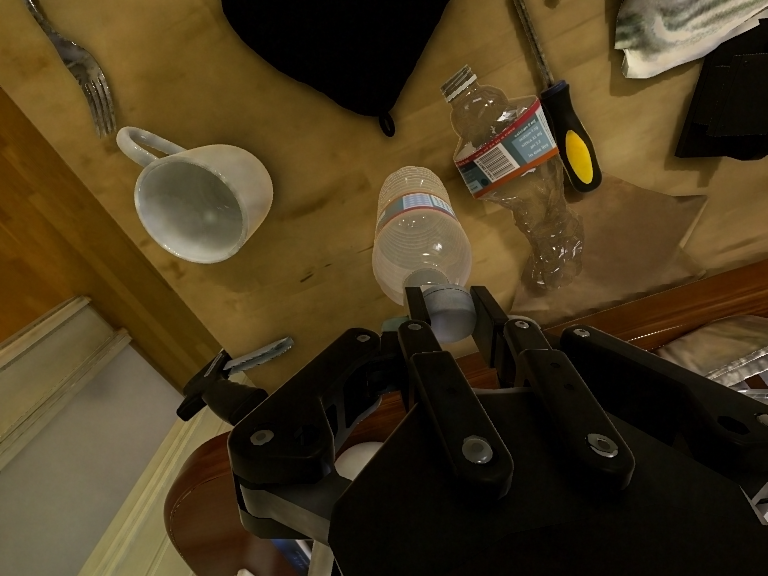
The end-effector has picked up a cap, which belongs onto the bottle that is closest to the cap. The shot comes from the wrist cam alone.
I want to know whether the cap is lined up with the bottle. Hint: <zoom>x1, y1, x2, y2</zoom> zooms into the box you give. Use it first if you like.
<zoom>340, 200, 490, 350</zoom>
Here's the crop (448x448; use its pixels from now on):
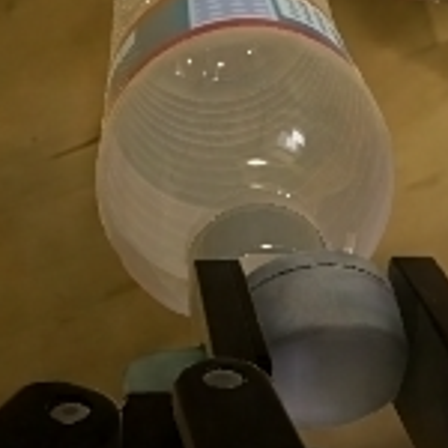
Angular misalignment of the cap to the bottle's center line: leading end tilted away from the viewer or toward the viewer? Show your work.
If it were straight, the cap would be seen about 33° from end-on
It's seen about 48° from end-on
Its tail end leans 48 - 33 = 15° away from the viewer, so its leading end points toward the viewer
Answer: Toward
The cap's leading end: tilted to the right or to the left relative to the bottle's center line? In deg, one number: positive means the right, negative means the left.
-1
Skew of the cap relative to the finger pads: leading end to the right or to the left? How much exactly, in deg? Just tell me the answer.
1° left
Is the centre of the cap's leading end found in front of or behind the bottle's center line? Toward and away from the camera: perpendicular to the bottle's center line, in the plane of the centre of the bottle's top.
In front
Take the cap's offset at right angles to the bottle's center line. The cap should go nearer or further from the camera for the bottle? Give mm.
Further, 7.6 mm.
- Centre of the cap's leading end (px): (308, 307)
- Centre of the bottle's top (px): (264, 310)
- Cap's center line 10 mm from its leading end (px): (319, 355)
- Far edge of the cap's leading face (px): (316, 359)
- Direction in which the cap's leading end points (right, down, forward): [-0.05, -0.70, 0.71]
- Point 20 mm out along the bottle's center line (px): (274, 378)
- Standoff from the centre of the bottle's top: 13.1 mm
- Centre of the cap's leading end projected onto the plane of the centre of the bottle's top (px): (299, 265)
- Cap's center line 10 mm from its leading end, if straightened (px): (316, 342)
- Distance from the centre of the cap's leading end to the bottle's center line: 10.5 mm
